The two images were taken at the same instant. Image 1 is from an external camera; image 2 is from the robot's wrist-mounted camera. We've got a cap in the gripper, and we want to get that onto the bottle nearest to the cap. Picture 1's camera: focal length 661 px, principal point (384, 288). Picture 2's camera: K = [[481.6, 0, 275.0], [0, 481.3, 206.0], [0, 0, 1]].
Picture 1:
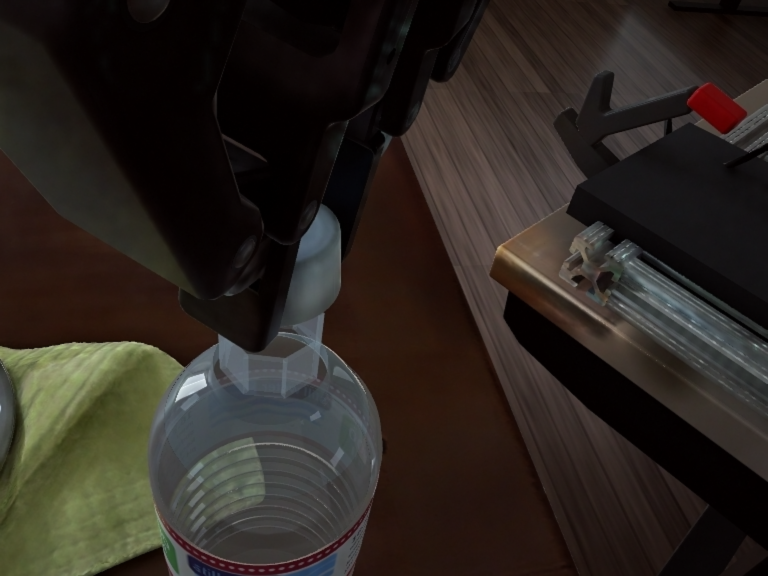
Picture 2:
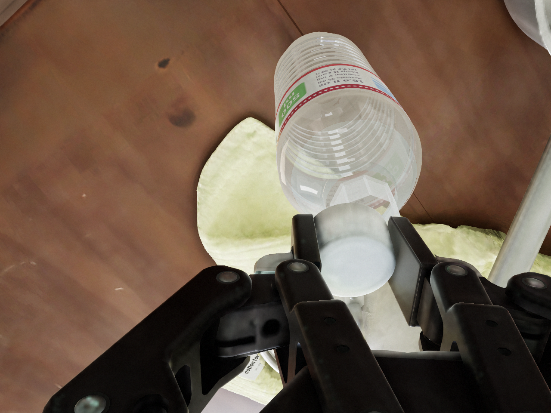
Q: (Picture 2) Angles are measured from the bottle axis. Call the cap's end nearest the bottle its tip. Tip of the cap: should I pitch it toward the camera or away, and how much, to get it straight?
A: Away, 5°

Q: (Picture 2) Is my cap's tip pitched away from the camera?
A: No.

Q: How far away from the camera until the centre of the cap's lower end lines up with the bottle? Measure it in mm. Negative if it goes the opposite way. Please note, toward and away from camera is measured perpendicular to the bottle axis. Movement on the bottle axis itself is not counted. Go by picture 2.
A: -1

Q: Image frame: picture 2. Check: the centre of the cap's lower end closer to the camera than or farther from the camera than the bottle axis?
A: farther

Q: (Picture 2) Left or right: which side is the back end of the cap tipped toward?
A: Left

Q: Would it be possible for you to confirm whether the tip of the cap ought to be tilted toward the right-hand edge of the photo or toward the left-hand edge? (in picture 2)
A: It ought to be tilted toward the left-hand edge.

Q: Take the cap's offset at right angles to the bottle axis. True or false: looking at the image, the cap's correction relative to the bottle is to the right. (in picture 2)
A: True
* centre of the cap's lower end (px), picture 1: (277, 282)
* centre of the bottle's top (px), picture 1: (272, 322)
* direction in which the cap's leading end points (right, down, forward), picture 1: [-0.06, 0.74, 0.66]
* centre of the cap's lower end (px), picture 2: (345, 236)
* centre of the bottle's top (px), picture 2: (368, 221)
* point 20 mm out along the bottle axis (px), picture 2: (379, 253)
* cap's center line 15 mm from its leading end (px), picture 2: (351, 264)
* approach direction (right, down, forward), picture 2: [-0.01, -0.51, 0.86]
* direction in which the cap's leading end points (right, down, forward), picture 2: [-0.01, -0.58, 0.81]
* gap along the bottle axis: 4 mm
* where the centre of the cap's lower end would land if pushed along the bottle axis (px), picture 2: (344, 230)
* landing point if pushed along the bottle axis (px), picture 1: (276, 294)

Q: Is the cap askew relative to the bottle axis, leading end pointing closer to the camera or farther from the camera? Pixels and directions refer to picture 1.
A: closer
